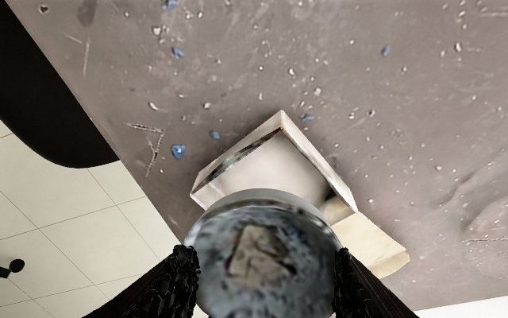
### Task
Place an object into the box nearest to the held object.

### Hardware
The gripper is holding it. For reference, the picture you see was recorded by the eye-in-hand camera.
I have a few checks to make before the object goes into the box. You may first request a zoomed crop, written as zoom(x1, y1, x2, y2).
zoom(160, 28, 450, 318)
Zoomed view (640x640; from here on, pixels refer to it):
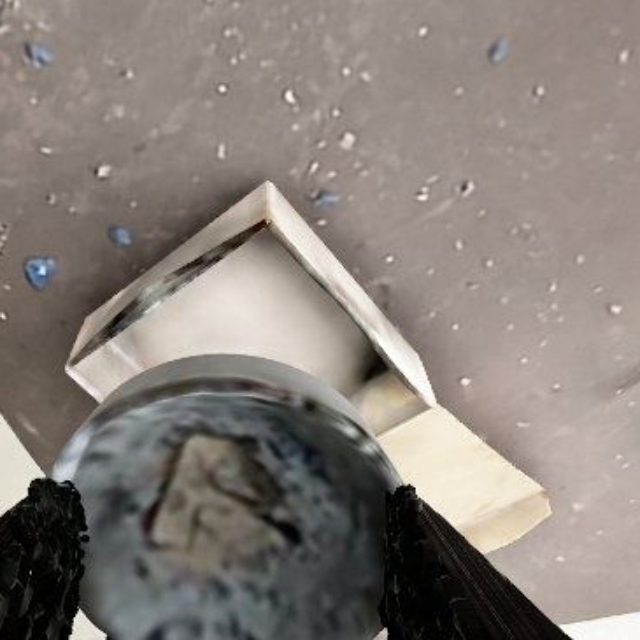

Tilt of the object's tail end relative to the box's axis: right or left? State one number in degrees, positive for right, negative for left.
0.1

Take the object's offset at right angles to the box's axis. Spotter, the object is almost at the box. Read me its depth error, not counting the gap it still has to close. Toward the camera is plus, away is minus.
+3.7 mm

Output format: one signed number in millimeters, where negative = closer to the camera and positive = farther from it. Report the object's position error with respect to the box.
-3.7

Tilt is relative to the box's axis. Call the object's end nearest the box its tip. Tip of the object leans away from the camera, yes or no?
Yes
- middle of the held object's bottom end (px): (228, 491)
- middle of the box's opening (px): (250, 389)
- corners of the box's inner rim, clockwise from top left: (68, 369), (268, 225), (433, 410), (235, 512)
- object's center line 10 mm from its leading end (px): (225, 532)
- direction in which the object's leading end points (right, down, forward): [0.07, -0.31, 0.95]
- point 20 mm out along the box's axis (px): (248, 466)
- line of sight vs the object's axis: 34.7°
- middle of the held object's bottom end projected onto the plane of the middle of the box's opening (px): (234, 374)
